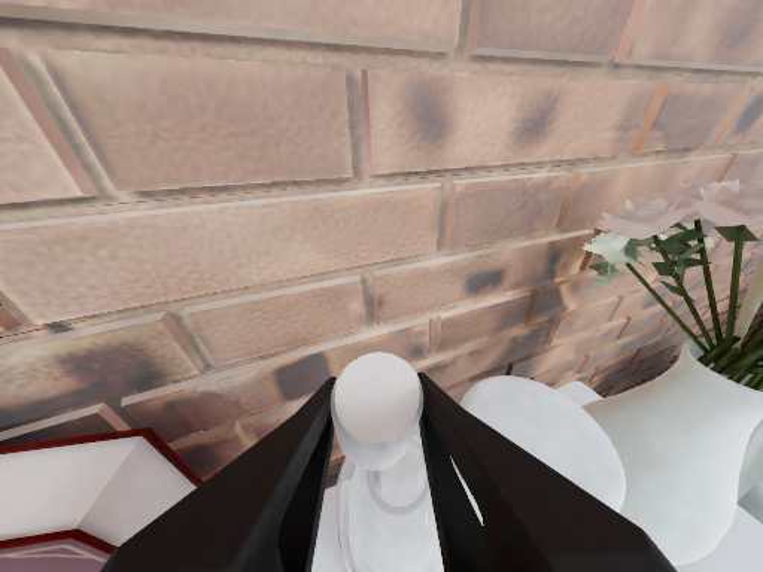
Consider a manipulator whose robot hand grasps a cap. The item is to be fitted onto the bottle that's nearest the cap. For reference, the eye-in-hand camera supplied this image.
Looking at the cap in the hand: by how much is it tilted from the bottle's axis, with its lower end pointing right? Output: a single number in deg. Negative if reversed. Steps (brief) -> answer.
Lower end at (376, 419)
20 mm back along its center line: (377, 401)
If it were straight, that would be at (373, 392)
The difference has a component of 3.2 px right
At about 2.43 px/mm, that's 3.2 / 2.43 = 1.3 mm
Its back end leans asin(1.3 / 20) = 4° that way, so its lower end points left
Answer: -4
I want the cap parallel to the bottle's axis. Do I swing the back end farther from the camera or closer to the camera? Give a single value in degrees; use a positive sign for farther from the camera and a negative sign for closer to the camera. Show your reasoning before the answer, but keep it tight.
If it were straight, the cap would be seen about 30° from end-on
It's seen about 18° from end-on
Its back end leans 30 - 18 = 12° closer to the camera, so its lower end points farther from the camera
Answer: 12
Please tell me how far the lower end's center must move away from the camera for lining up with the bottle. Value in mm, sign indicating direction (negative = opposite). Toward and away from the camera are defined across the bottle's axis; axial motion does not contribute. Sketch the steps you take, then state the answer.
Lower end at (376, 419), bottle at (398, 445)
Gap along the axis ≈ 23.6 mm
Pushed straight on, it lands at (378, 445)
Its miss has a component of 0.7 px farther from the camera
Scale that way ≈ 2.14 px/mm
Offset = 0.7 / 2.14 = 0.3 mm
Answer: -0.3
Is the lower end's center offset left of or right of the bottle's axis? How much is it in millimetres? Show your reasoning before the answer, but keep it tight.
Lower end at (376, 419), bottle at (398, 445)
Gap along the axis ≈ 23.6 mm
Pushed straight on, it lands at (378, 445)
Its miss has a component of 19.7 px left
Scale that way ≈ 1.95 px/mm
Offset = 19.7 / 1.95 = 10.1 mm
Answer: left, 10.1 mm
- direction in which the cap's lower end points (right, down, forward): [-0.03, 0.74, 0.67]
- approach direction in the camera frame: [0.04, 0.86, 0.51]
